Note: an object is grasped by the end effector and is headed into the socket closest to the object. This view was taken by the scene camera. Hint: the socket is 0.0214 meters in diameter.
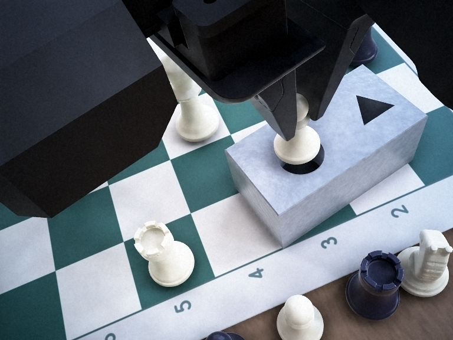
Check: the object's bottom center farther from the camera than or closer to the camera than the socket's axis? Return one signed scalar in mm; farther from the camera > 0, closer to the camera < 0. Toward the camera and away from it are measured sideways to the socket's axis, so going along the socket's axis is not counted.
+2
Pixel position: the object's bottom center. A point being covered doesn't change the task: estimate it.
(296, 146)
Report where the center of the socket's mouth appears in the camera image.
(300, 154)
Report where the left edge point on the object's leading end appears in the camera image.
(274, 147)
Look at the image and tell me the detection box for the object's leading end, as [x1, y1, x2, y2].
[274, 128, 319, 165]
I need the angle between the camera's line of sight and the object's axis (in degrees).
36°
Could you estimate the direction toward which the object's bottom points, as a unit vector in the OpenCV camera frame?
[0.18, 0.54, 0.82]
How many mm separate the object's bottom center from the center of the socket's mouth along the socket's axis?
3 mm
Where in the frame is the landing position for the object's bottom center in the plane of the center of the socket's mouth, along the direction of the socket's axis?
(297, 150)
